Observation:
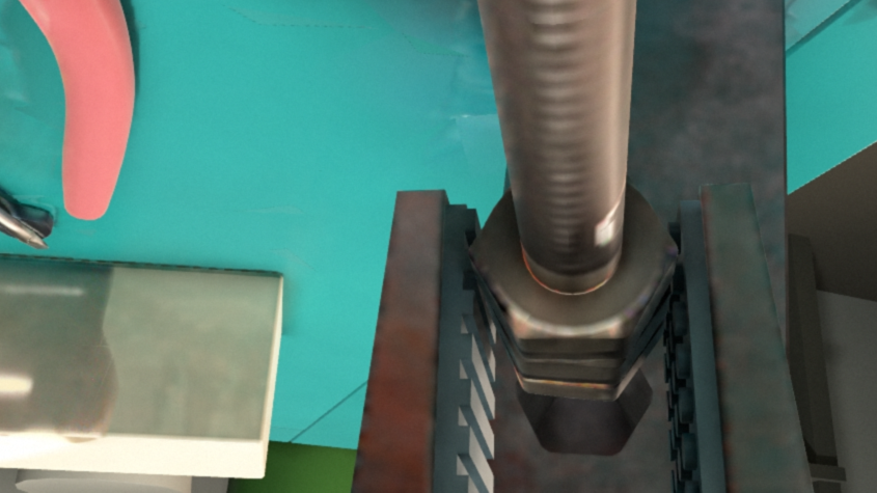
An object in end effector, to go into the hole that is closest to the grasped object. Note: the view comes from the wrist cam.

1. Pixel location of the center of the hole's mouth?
(583, 392)

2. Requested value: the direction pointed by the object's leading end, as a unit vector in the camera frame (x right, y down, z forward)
[0.09, 0.42, 0.90]

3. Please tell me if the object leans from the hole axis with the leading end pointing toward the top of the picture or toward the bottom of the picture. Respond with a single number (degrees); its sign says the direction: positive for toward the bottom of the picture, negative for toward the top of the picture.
-1

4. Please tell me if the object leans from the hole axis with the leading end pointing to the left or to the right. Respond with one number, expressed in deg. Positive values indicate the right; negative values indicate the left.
0

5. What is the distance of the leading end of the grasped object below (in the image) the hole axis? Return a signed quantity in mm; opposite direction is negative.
3

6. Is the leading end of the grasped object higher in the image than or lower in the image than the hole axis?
lower
